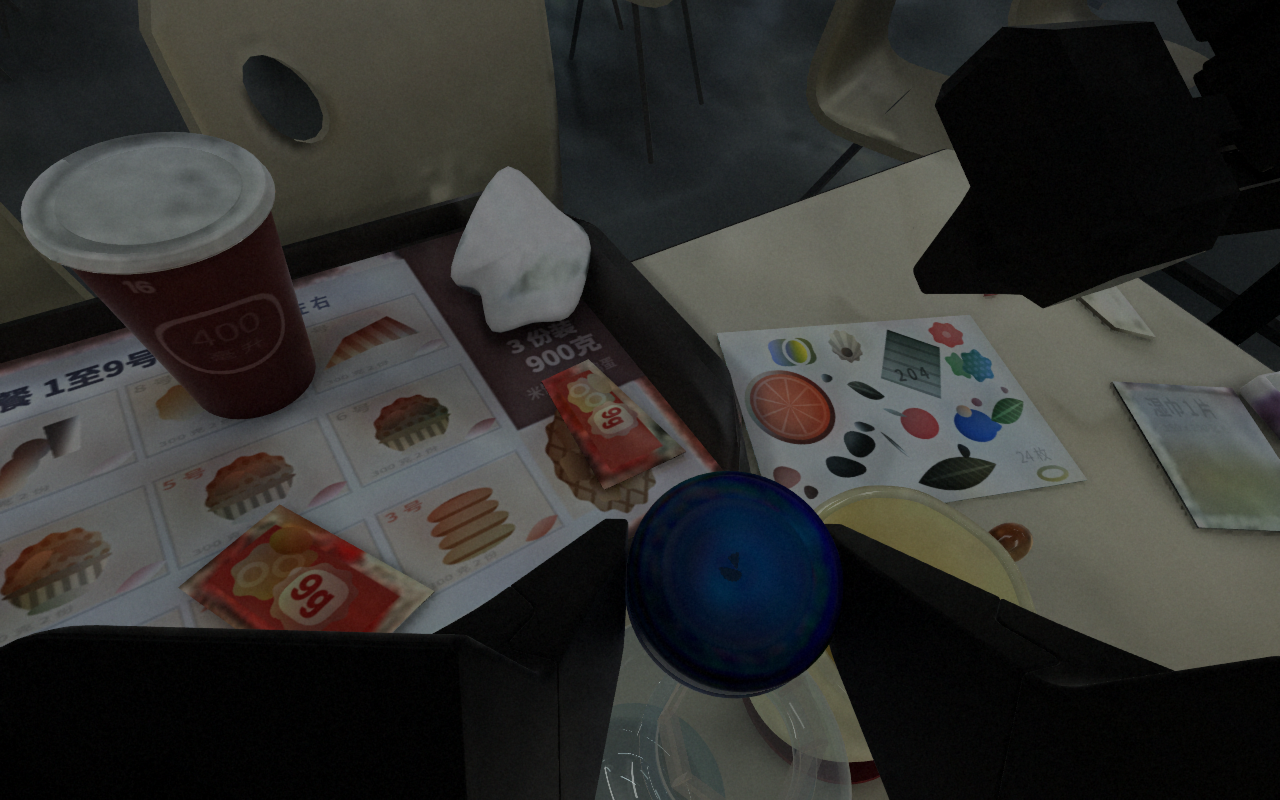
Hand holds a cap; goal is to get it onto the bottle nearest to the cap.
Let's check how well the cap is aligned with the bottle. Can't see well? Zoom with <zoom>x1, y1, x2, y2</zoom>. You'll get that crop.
<zoom>550, 330, 1020, 800</zoom>
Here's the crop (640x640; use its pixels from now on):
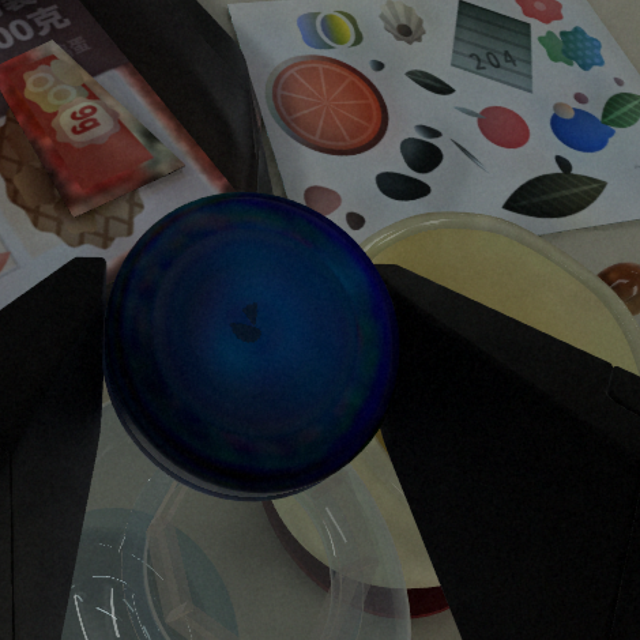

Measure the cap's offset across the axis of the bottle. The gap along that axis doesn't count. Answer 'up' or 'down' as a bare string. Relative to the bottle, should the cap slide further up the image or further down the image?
down

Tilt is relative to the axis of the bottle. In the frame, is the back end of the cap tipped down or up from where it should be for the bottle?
down

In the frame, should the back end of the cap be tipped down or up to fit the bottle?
up

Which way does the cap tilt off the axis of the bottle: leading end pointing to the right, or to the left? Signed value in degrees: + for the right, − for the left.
7

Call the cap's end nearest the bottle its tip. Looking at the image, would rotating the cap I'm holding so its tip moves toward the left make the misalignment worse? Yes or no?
No

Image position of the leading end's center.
[236, 354]

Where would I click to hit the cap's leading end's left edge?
[103, 351]

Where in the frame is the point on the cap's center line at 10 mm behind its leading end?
[247, 337]

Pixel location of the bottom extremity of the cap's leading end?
[244, 501]

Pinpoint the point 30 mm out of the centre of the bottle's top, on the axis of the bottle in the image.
[354, 481]

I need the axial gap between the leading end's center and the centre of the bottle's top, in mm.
14.2 mm

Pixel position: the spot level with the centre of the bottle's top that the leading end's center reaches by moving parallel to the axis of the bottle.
[210, 391]

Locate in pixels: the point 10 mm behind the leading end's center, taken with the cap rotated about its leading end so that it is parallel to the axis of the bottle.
[257, 323]
